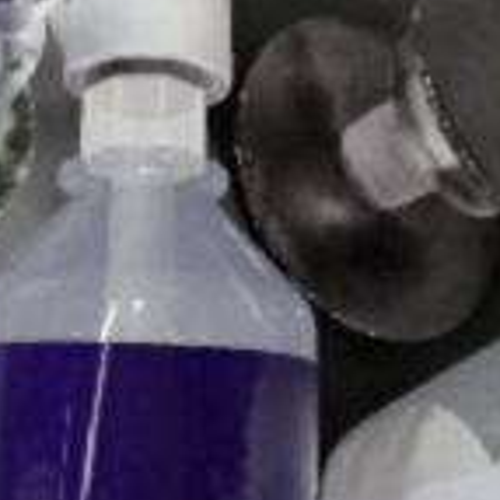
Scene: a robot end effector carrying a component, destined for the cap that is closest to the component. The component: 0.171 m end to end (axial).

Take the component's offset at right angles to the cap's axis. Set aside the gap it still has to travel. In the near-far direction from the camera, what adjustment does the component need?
Move it nearer the camera.
